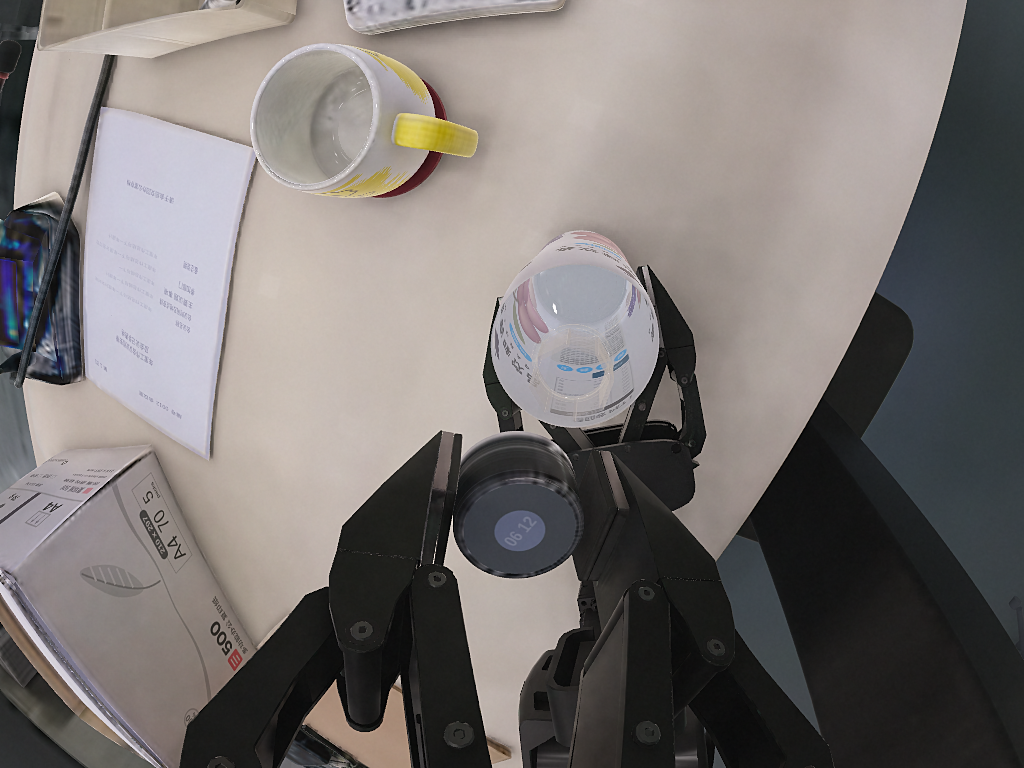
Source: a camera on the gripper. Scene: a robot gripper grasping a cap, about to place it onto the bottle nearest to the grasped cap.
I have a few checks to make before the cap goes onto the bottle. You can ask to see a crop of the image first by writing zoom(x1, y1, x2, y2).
zoom(390, 260, 730, 600)
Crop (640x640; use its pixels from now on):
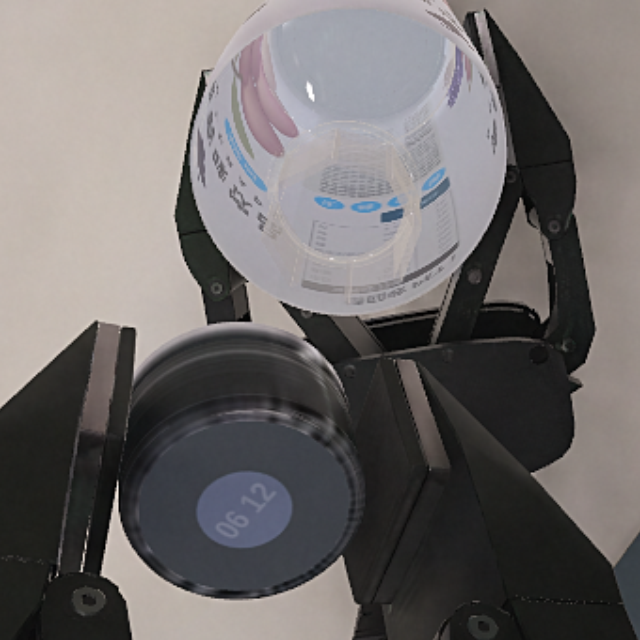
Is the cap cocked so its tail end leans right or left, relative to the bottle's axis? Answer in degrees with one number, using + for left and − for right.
-12
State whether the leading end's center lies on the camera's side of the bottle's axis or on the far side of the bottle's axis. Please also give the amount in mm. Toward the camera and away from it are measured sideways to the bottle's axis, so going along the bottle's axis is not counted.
16.3 mm to the far side
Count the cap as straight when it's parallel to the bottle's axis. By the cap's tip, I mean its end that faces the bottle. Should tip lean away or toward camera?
toward
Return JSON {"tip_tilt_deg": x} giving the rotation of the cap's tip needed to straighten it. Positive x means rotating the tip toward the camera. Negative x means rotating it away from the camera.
{"tip_tilt_deg": 5}
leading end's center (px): (233, 425)
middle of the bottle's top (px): (341, 233)
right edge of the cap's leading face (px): (345, 436)
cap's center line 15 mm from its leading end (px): (241, 487)
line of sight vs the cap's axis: 31°
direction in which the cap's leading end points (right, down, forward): [-0.07, -0.33, 0.94]
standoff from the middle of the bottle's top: 36.1 mm
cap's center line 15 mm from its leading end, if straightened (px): (215, 491)
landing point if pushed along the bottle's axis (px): (264, 308)
